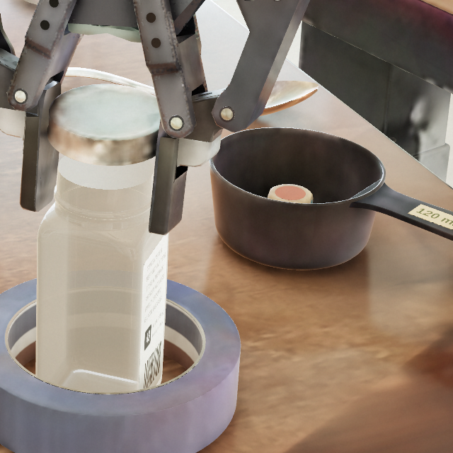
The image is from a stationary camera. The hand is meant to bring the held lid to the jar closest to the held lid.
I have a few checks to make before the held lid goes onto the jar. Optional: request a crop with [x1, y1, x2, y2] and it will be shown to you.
[0, 40, 220, 260]
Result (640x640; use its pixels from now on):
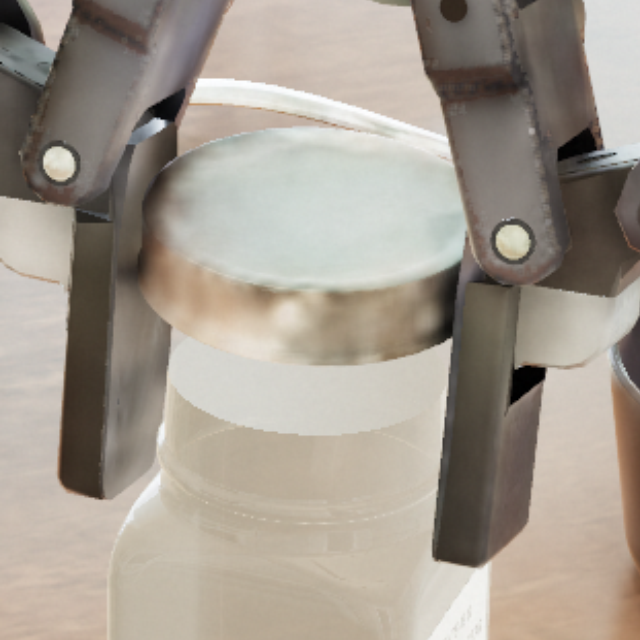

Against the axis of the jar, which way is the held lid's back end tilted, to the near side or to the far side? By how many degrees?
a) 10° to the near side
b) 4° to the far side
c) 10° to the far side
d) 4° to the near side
d

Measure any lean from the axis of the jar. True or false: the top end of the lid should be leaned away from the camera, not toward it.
True

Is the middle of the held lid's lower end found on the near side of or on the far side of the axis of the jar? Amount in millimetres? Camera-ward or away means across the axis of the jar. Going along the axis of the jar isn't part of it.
Near side, 5.4 mm

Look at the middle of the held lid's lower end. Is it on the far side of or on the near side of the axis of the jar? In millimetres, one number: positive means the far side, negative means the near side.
-5.4

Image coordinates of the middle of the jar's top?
(308, 369)

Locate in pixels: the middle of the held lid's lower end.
(314, 279)

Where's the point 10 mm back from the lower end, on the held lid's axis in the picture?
(317, 210)

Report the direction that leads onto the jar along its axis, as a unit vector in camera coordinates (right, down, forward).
[-0.06, 0.88, 0.48]

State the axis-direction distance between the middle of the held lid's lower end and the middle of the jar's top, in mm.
15.6 mm

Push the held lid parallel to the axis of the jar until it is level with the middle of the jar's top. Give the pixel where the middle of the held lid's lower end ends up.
(311, 388)
